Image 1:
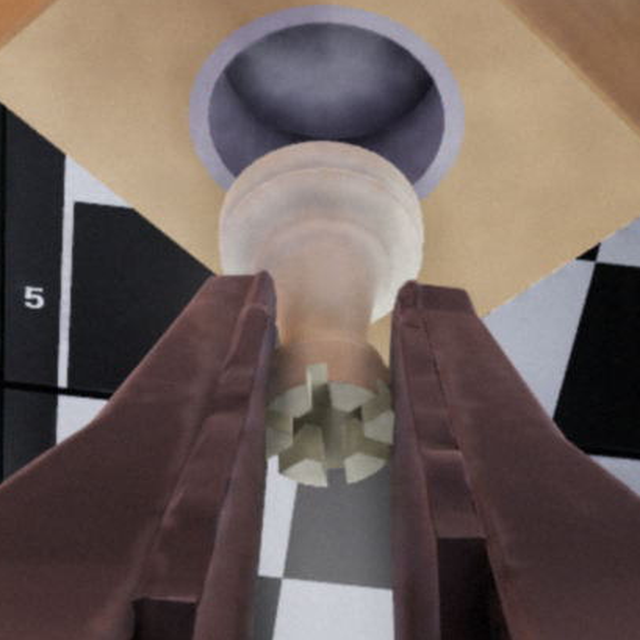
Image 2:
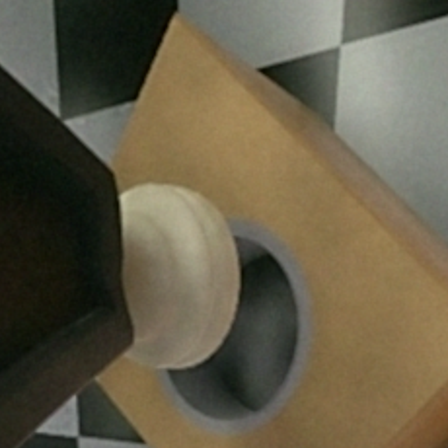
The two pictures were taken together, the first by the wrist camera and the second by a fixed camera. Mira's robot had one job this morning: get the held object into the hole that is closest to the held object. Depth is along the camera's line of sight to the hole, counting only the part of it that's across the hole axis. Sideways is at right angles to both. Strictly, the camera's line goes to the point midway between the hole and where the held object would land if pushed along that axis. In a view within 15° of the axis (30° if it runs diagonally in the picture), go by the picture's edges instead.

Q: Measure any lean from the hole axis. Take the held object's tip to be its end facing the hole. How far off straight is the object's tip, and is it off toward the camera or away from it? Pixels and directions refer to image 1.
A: 3°, away from the camera
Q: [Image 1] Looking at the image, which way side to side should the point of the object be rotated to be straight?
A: Right
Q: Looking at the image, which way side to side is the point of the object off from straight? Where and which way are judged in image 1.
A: Left
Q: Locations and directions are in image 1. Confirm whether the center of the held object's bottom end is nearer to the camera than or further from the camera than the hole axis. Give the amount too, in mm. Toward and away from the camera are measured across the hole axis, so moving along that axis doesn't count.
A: Further, 4.7 mm
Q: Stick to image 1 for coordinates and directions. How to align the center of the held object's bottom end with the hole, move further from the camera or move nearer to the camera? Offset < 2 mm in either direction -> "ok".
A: Nearer
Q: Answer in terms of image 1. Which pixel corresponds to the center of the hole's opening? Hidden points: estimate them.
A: [326, 122]
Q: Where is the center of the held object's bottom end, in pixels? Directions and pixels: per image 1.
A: [320, 222]
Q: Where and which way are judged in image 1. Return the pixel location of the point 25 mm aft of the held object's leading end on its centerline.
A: [326, 414]
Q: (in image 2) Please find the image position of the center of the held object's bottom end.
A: [177, 283]
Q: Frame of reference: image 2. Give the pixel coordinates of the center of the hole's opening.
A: [224, 332]
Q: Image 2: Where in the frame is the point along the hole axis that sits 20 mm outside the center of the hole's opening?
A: [108, 320]
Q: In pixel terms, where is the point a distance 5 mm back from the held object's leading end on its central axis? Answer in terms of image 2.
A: [146, 280]
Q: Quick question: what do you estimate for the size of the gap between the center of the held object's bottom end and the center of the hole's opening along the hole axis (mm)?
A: 8.6 mm
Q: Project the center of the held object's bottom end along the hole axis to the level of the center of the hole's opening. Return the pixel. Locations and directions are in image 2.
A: [222, 291]
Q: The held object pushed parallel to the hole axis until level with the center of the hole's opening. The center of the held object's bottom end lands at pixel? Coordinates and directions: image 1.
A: [324, 163]
